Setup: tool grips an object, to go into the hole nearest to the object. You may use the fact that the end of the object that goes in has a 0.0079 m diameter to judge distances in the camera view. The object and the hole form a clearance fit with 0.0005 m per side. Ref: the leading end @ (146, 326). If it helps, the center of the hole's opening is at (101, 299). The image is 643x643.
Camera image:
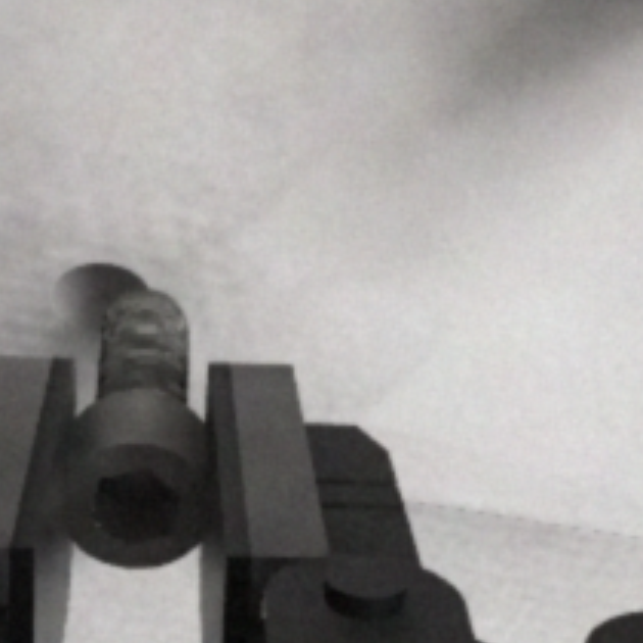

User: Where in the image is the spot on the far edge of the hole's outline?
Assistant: (99, 332)
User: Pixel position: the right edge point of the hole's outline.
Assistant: (150, 302)
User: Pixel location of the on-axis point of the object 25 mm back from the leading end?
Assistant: (137, 487)
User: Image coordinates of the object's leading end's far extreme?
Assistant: (143, 363)
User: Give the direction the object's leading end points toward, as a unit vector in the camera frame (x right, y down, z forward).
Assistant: [0.03, -0.44, 0.90]
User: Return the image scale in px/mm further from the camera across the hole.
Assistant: 7.5
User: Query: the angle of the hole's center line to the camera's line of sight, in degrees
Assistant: 46°
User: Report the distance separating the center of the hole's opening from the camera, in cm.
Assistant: 17.9 cm
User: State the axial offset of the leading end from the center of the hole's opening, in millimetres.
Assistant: 2.8 mm
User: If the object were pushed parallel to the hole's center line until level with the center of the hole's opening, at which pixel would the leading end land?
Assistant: (147, 304)
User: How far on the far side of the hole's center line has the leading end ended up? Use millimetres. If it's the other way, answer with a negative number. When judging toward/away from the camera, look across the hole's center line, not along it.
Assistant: 0.2
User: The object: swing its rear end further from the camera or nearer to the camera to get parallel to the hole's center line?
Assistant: Further
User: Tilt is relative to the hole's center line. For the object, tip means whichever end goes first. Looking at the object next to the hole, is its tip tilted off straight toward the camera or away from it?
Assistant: Its tip is tilted off away from the camera.
